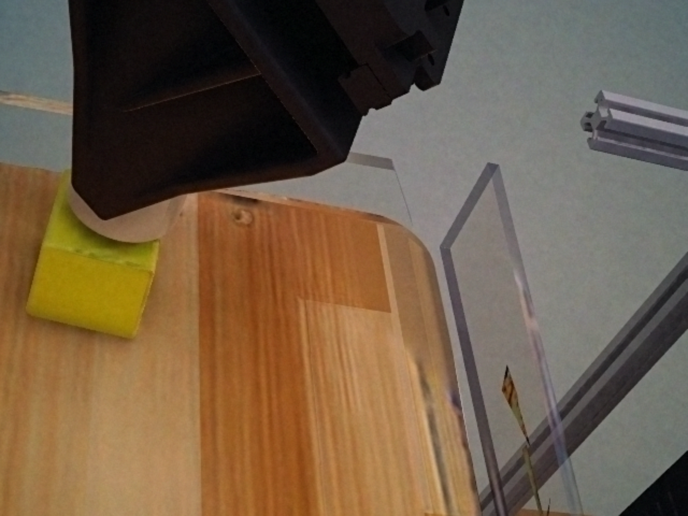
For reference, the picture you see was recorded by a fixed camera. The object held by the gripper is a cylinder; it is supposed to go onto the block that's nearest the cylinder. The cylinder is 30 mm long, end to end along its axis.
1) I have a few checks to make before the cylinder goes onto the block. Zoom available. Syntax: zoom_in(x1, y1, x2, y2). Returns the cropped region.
zoom_in(0, 100, 270, 370)
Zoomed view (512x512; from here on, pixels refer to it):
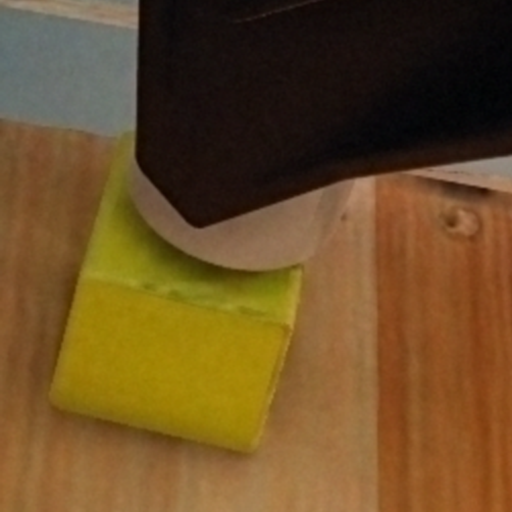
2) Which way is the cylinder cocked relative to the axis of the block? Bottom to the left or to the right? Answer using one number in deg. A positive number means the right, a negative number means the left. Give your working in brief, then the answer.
Bottom at (233, 194)
10 mm back along its center line: (251, 142)
If it were straight, that would be at (249, 142)
The difference has a component of 1.6 px to the right
At about 7.77 px/mm, that's 1.6 / 7.77 = 0.2 mm
Its top leans asin(0.2 / 10) = 1° that way, so its bottom points to the left
Final answer: -1
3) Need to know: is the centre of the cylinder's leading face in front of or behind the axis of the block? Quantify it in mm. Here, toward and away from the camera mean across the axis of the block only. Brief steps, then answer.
Bottom at (233, 194), block at (207, 222)
Gap along the axis ≈ 5.8 mm
Pushed straight on, it lands at (225, 223)
Its miss has a component of 3.4 px away from the viewer
Scale that way ≈ 5.19 px/mm
Offset = 3.4 / 5.19 = 0.7 mm
Final answer: Behind, 0.7 mm
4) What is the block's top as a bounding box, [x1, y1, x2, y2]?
[84, 125, 319, 323]
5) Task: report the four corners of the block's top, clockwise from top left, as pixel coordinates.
(122, 125), (319, 175), (296, 323), (84, 273)
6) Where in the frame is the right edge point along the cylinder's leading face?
(337, 226)
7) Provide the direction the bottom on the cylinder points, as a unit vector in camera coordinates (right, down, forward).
[-0.37, 0.65, 0.66]
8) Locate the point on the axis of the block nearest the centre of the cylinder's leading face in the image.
(216, 192)
